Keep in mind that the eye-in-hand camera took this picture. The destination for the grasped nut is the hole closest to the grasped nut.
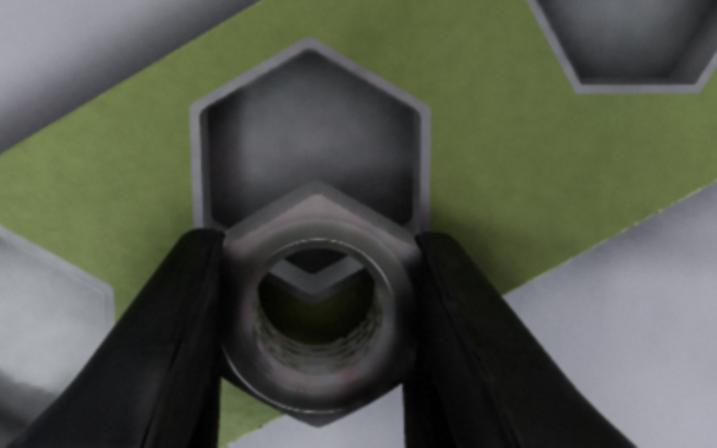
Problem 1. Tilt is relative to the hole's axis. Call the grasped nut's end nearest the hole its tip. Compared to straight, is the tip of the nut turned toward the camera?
No
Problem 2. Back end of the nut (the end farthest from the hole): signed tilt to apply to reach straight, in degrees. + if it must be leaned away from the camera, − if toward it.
5°
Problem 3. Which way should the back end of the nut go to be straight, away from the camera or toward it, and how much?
Away from the camera, 5 degrees.
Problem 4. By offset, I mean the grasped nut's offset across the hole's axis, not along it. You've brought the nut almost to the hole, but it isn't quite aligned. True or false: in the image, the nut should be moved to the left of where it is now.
True
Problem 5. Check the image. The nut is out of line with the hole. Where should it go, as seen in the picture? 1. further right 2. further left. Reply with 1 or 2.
2
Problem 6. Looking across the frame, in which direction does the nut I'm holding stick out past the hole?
To the right.
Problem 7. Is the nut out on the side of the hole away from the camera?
Yes
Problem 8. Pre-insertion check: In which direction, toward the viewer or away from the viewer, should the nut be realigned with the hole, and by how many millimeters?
Toward the viewer, 13.4 mm
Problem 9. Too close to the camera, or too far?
Too far.
